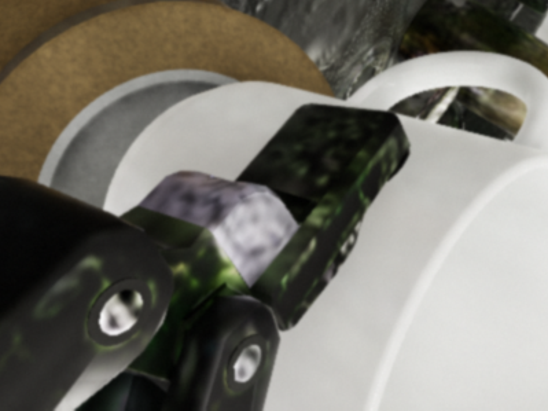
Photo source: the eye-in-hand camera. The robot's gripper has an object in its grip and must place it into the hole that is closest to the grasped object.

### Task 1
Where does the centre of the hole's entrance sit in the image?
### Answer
(180, 199)
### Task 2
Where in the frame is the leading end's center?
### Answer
(212, 202)
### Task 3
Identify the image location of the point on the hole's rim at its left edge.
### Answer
(46, 224)
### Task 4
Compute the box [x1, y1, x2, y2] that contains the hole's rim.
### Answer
[47, 81, 290, 311]
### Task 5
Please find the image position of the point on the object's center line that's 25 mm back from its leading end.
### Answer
(266, 233)
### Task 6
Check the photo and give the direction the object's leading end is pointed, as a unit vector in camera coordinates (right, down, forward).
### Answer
[-0.67, -0.17, 0.72]
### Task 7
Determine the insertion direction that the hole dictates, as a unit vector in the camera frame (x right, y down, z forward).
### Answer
[-0.43, -0.20, 0.88]
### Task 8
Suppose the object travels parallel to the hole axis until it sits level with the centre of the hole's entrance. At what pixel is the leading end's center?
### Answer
(196, 180)
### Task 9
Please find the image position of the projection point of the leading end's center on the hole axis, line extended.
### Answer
(194, 223)
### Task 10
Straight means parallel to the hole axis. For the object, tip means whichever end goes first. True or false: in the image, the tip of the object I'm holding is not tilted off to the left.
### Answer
False
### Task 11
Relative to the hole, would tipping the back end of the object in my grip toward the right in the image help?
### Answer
No
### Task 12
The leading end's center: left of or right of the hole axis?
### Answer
Right
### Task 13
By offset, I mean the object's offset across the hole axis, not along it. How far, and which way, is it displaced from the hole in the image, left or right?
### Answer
5.5 mm right
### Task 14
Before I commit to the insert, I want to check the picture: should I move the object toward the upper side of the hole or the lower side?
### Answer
Move it toward the lower side in the picture.
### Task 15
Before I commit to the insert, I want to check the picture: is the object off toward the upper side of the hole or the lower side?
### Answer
It's off toward the upper side in the picture.
